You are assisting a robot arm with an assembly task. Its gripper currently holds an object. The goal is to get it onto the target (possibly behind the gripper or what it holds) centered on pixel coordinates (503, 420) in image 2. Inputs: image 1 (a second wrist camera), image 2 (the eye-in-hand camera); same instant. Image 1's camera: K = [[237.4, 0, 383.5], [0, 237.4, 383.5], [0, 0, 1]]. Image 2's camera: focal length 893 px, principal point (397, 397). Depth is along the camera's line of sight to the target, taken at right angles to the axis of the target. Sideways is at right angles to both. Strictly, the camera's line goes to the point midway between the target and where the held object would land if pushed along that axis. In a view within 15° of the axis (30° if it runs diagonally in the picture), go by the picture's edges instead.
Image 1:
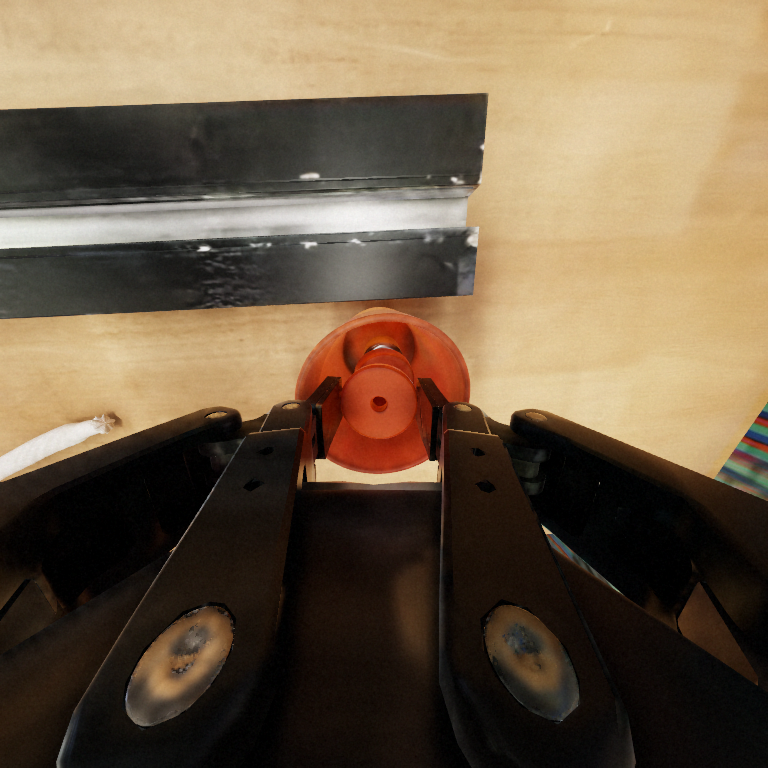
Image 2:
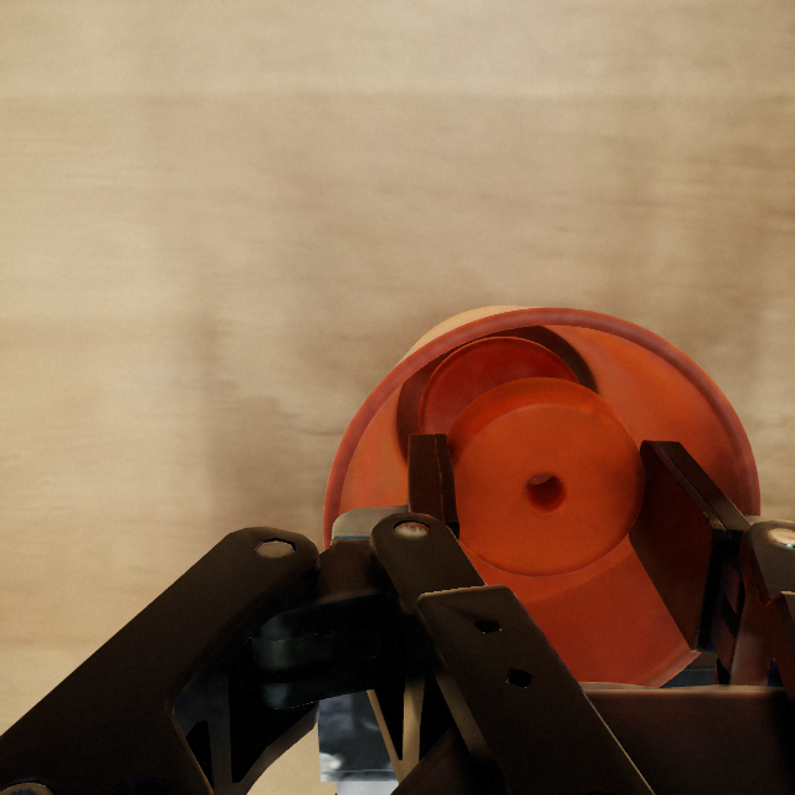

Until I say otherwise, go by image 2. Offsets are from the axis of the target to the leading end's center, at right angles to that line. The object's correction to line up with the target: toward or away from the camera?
Toward
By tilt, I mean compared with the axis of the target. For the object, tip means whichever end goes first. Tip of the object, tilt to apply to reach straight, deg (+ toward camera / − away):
-8°
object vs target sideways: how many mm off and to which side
3 mm, right
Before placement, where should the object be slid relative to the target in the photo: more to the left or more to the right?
It should be slid more to the left.
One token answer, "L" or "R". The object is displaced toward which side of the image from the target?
R
